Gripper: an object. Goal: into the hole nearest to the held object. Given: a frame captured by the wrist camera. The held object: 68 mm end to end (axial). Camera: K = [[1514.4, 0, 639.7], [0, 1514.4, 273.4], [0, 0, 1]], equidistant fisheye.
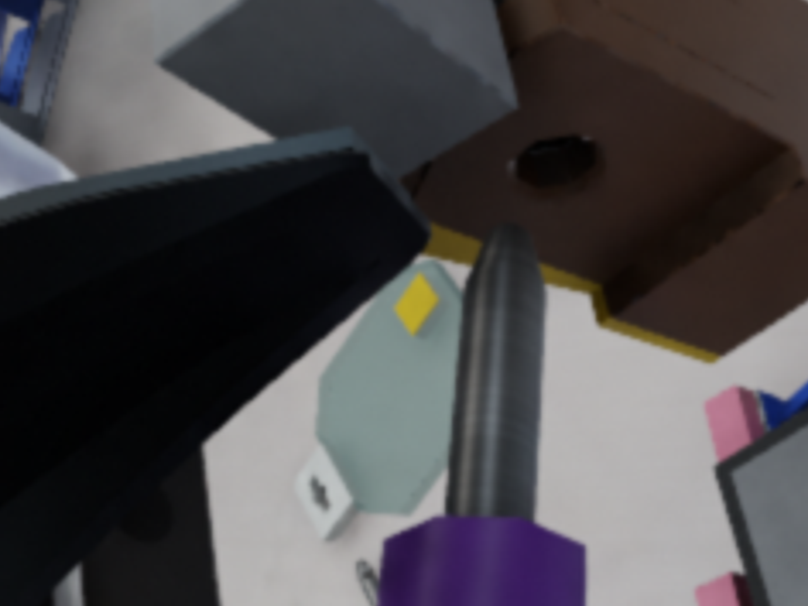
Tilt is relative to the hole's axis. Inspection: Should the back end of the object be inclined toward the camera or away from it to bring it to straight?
The back end should be inclined 3° away from the camera.
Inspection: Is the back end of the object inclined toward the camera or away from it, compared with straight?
The back end is inclined 3° toward the camera.
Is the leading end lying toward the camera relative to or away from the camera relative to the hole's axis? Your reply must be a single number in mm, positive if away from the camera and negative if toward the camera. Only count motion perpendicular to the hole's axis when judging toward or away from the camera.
-3
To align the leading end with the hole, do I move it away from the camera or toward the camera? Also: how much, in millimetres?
3 mm away
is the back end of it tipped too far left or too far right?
left
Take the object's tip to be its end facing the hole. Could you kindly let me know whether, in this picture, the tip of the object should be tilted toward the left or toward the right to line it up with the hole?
The tip should be tilted toward the left.
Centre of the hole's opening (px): [556, 167]
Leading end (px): [509, 233]
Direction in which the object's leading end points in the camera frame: [0.01, -0.82, 0.57]
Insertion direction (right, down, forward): [-0.24, -0.82, 0.52]
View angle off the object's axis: 54°
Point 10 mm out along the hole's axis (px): [580, 258]
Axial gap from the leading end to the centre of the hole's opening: 8 mm
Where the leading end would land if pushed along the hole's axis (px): [493, 163]
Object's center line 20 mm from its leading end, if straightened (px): [558, 438]
